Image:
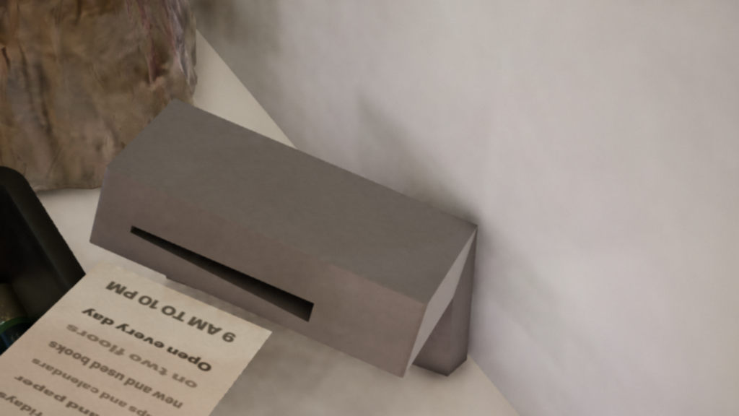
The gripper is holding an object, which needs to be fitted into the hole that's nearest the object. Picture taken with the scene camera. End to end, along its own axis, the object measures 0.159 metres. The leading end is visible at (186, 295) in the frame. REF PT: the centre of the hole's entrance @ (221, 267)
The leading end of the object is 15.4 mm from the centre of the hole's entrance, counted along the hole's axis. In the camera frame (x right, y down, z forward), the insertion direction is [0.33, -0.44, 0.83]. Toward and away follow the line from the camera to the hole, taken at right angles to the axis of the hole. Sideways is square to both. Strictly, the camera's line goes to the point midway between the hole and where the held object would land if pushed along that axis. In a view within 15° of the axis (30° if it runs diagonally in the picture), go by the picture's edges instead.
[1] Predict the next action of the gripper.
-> Tilt the object's rear end 5° away from the camera, pivoting on its leading end. Move the object 2.5 mm right and 3.6 mm toward the camera. Then push it straight in.
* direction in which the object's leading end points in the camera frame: [0.30, -0.37, 0.88]
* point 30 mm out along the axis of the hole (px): (178, 319)
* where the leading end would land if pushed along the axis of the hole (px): (208, 269)
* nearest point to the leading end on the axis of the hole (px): (199, 293)
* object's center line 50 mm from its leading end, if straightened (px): (108, 388)
